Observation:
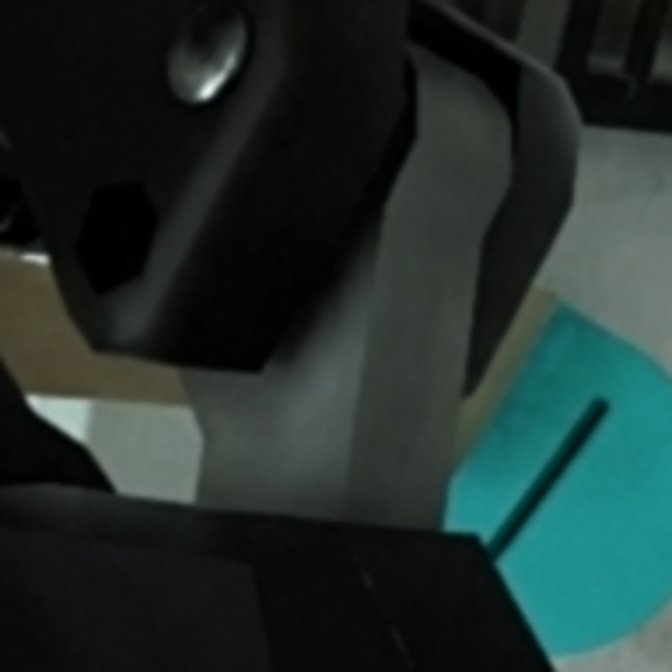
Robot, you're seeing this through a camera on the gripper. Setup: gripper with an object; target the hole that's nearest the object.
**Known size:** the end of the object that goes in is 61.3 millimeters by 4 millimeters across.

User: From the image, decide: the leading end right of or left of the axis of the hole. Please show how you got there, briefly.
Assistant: Leading end at x=505, y=387, hole at x=538, y=490
Gap along the axis ≈ 12.9 mm
Pushed straight in, it lands at x=512, y=388
Its miss has a component of 25.3 px left
Scale that way ≈ 3.57 px/mm
Offset = 25.3 / 3.57 = 7.1 mm
Final answer: left
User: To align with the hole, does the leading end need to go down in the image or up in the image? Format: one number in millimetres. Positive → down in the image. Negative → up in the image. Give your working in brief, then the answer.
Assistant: Leading end at x=505, y=387, hole at x=538, y=490
Gap along the axis ≈ 12.9 mm
Pushed straight in, it lands at x=512, y=388
Its miss has a component of 102.2 px up in the image
Scale that way ≈ 3.55 px/mm
Offset = 102.2 / 3.55 = 28.8 mm
Final answer: 28.8
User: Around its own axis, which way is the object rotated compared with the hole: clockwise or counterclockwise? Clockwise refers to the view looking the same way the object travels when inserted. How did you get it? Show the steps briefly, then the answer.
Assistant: Across its leading end, its midline runs from x=456, y=470 to x=554, y=301
Matched to the hole, that would run from x=451, y=466 to x=559, y=304
So it's rolled about 4° counterclockwise
Final answer: counterclockwise
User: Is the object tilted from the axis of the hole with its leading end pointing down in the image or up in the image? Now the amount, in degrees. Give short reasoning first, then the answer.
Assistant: Leading end at x=505, y=387
50 mm back along its center line: x=419, y=378
If it were straight, that would be at x=471, y=381
The difference has a component of 4.1 px up in the image
At about 4.24 px/mm, that's 4.1 / 4.24 = 1.0 mm
Its tail end leans asin(1.0 / 50) = 1° that way, so its leading end points down in the image
Final answer: 1 degree down
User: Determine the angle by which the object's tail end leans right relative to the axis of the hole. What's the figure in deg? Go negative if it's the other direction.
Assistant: -15
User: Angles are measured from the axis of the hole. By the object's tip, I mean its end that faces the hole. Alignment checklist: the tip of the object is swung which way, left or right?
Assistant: right
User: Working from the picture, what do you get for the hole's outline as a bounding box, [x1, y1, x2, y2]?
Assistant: [465, 394, 611, 583]
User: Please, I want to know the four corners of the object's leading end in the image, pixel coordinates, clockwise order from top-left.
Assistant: x=550, y=298, x=559, y=304, x=460, y=473, x=451, y=467
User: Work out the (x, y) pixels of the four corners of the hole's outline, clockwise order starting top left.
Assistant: x=597, y=394, x=611, y=404, x=479, y=583, x=465, y=572
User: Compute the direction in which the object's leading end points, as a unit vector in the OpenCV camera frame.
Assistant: [0.46, 0.28, 0.84]
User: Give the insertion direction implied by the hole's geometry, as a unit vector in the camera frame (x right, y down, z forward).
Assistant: [0.22, 0.29, 0.93]
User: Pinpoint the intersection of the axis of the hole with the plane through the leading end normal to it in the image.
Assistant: x=532, y=492
